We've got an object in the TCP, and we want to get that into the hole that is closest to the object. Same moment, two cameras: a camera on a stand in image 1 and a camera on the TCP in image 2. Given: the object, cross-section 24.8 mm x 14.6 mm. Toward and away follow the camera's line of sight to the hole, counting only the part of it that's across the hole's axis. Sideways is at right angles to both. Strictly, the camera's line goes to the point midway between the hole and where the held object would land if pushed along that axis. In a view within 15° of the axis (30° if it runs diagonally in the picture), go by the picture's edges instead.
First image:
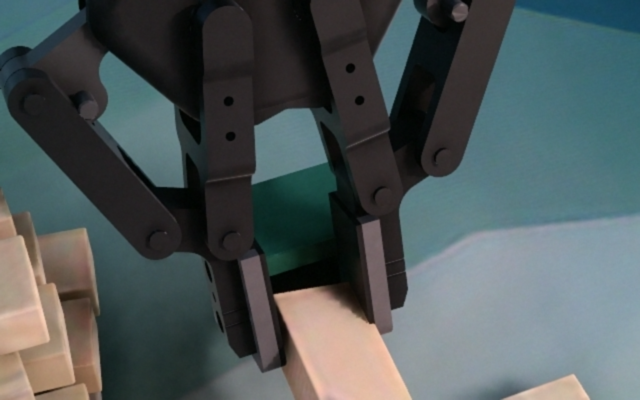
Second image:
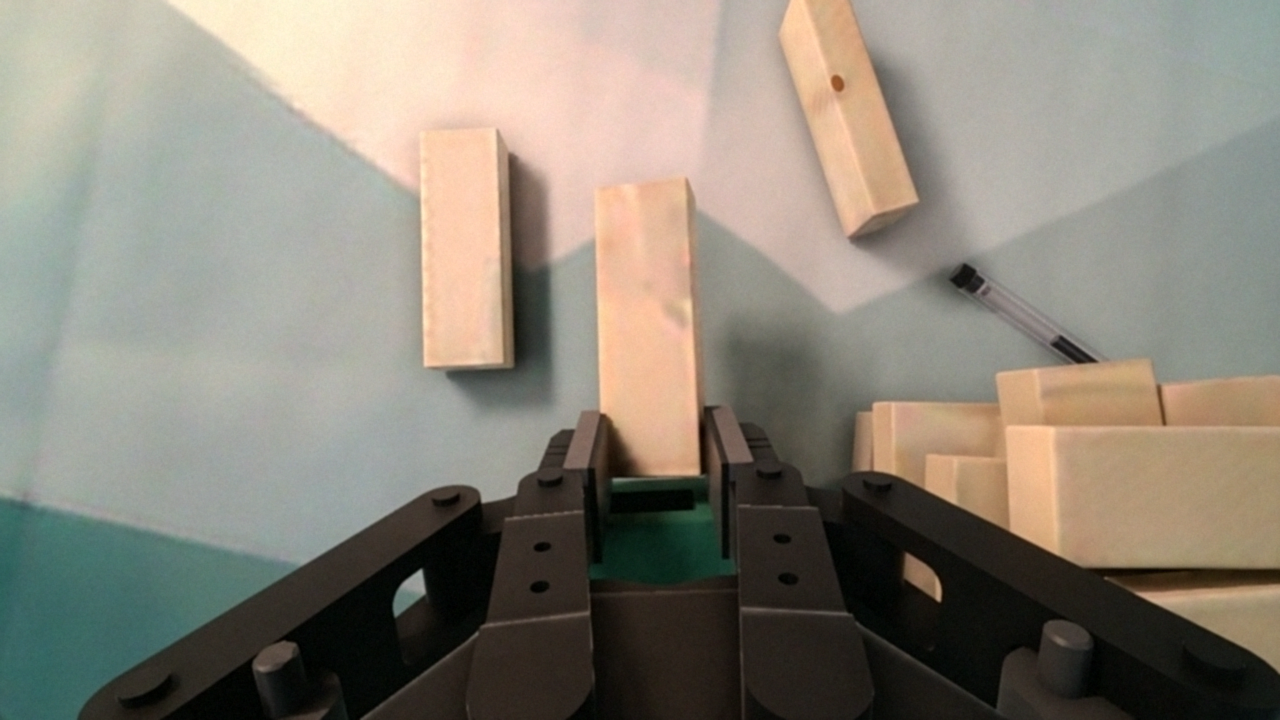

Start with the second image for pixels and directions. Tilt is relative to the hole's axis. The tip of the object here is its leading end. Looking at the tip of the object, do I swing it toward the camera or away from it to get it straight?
Away
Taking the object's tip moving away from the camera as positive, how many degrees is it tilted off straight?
-14°
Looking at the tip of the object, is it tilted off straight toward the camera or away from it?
Toward
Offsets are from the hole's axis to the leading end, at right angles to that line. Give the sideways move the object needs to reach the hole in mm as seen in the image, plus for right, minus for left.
-4 mm
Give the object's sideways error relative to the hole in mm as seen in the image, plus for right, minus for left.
+4 mm
